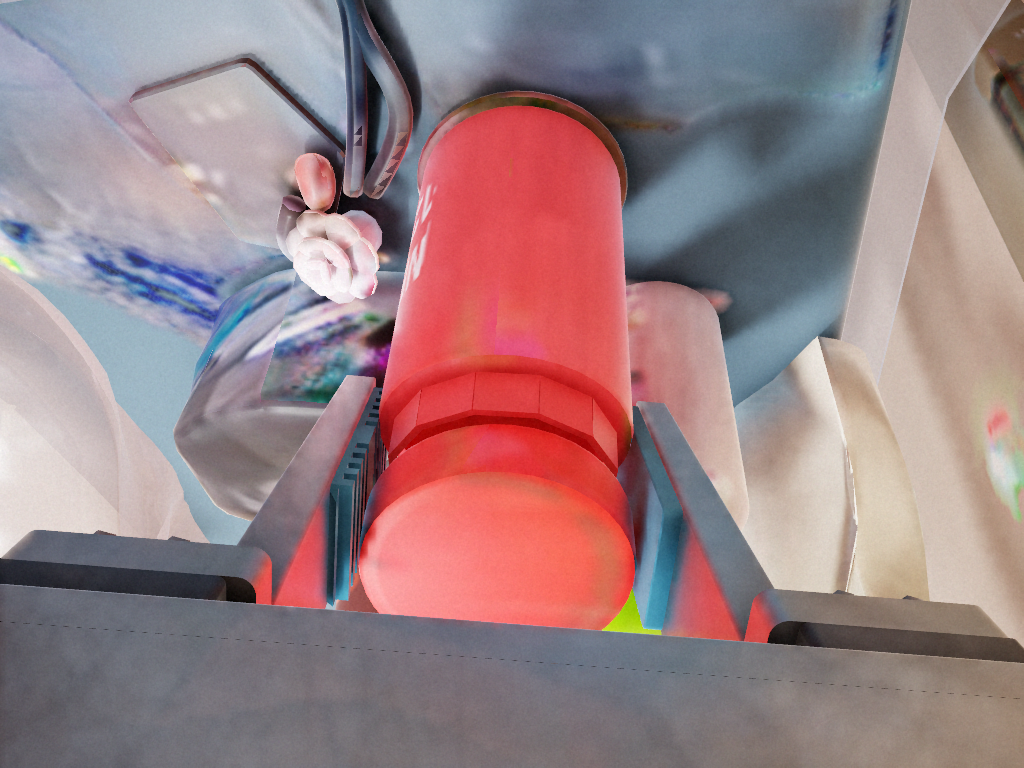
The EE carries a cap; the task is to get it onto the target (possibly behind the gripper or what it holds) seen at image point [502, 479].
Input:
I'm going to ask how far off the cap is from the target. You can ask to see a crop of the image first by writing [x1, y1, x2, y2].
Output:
[250, 320, 670, 740]
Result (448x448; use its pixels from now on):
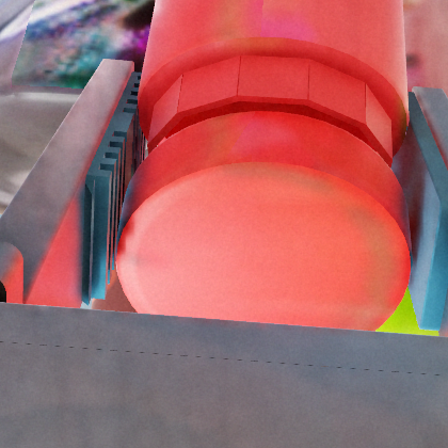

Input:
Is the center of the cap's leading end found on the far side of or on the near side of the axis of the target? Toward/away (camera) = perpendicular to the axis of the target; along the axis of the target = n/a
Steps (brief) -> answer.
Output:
Leading end at [265, 219], target at [269, 170]
Gap along the axis ≈ 6.5 mm
Pushed straight on, it lands at [267, 186]
Its miss has a component of 16.0 px to the far side
Scale that way ≈ 3.19 px/mm
Offset = 16.0 / 3.19 = 5.0 mm
Answer: far side

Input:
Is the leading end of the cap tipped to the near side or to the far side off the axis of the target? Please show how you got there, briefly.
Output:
If it were straight, the cap would be seen about 60° from end-on
It's seen about 45° from end-on
Its tail end leans 60 - 45 = 15° to the near side, so its leading end points to the far side
Answer: far side

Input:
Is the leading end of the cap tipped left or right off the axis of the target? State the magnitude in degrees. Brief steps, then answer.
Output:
Leading end at [265, 219]
10 mm back along its center line: [263, 264]
If it were straight, that would be at [261, 274]
The difference has a component of 1.1 px right
At about 6.26 px/mm, that's 1.1 / 6.26 = 0.2 mm
Its tail end leans asin(0.2 / 10) = 1° that way, so its leading end points left
Answer: left, 1 deg
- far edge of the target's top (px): [264, 231]
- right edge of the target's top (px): [391, 178]
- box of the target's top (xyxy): [147, 96, 391, 231]
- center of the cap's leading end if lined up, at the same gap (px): [266, 204]
